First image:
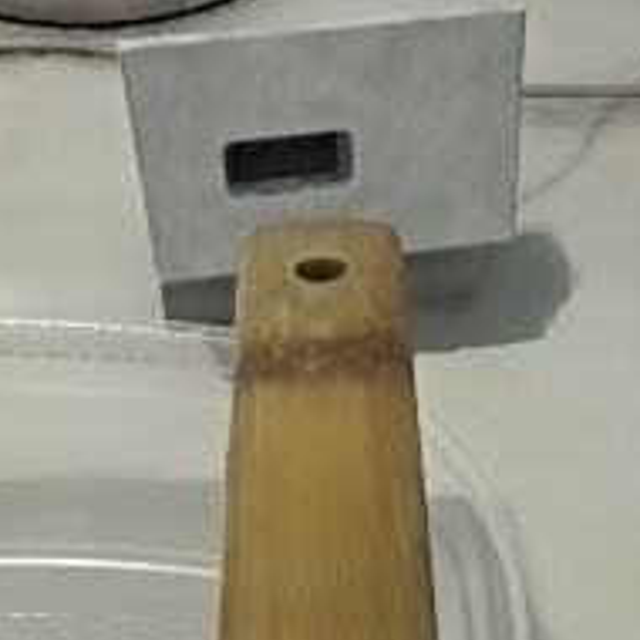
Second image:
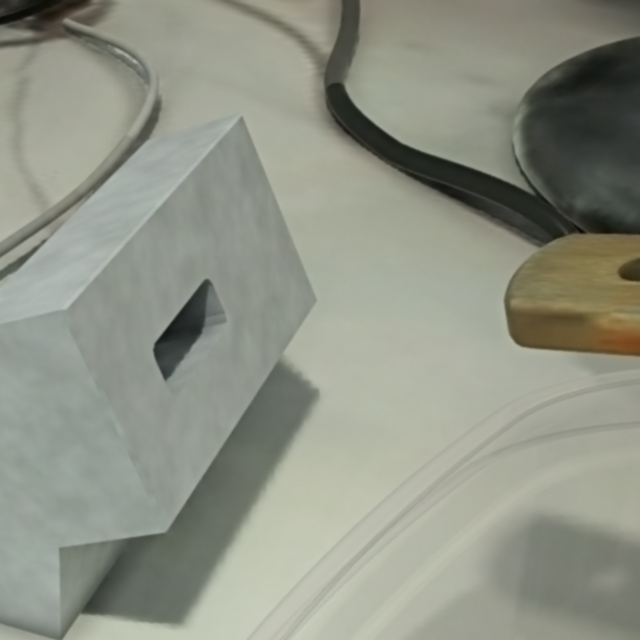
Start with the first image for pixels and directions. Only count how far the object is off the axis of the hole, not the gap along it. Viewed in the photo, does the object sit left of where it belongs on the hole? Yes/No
Yes
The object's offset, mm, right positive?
-3.6 mm
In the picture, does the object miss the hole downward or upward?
It misses downward in the picture.
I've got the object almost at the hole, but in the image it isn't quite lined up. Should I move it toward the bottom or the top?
top
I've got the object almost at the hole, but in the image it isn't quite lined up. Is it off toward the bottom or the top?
bottom
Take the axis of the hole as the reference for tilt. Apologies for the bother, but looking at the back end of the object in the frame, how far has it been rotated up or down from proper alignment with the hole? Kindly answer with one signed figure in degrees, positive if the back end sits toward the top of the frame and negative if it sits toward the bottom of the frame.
-12°
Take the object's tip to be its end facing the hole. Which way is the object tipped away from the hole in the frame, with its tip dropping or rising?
rising
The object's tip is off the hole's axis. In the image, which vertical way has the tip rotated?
Up
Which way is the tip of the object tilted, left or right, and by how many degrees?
Right, 9 degrees
